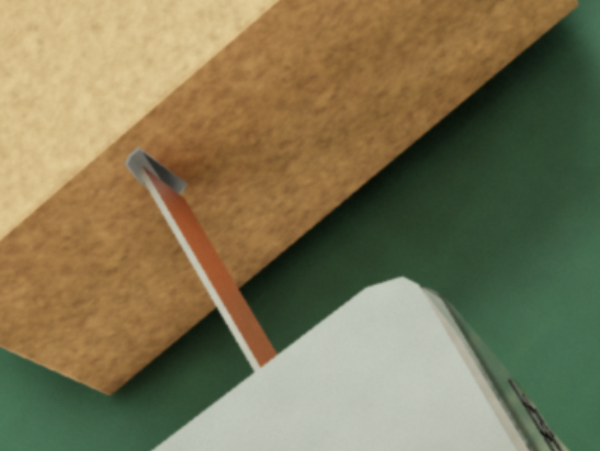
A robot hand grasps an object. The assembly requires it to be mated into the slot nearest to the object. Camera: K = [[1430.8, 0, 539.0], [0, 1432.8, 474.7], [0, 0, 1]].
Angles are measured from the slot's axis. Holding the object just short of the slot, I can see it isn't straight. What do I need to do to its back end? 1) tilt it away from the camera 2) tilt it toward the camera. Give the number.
1
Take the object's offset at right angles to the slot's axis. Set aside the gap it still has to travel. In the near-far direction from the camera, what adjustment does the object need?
Move it nearer the camera.
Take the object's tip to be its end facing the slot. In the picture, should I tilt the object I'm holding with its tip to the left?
Yes
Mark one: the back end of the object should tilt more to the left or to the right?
right
